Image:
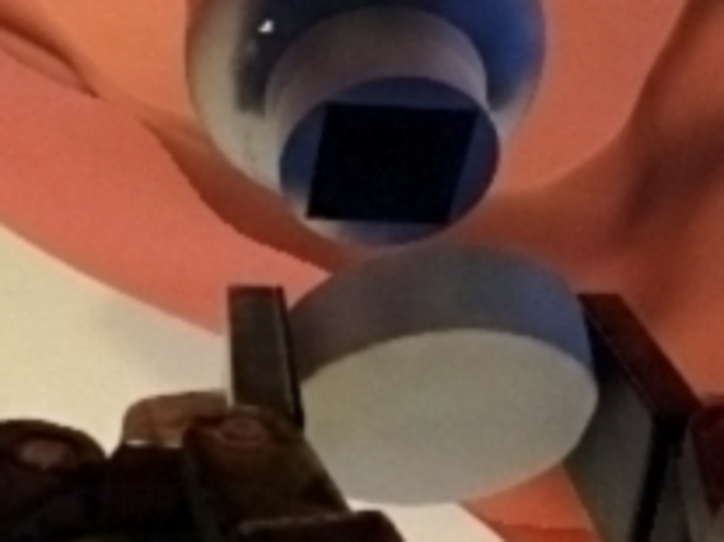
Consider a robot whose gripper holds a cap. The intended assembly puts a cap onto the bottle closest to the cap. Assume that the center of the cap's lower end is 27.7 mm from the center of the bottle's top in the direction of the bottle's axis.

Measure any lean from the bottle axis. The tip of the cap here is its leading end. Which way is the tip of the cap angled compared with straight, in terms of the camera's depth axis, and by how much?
Toward the camera, 5°

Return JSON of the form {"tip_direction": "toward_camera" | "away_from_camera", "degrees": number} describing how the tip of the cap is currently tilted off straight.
{"tip_direction": "toward_camera", "degrees": 5}

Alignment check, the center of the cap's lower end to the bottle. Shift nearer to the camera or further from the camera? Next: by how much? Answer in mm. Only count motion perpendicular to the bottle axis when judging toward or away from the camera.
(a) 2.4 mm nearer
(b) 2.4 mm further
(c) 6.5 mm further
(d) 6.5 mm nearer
d

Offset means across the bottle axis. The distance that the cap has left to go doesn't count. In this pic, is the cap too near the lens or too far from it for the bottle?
Too far

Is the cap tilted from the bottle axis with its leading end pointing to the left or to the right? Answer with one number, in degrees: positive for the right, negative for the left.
+4

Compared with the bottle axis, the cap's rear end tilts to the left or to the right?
left
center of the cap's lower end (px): [429, 347]
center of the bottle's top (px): [390, 166]
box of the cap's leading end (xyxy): [274, 245, 582, 431]
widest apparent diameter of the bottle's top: 224 px
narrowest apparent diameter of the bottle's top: 168 px
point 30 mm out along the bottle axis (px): [423, 327]
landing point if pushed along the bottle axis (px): [399, 200]
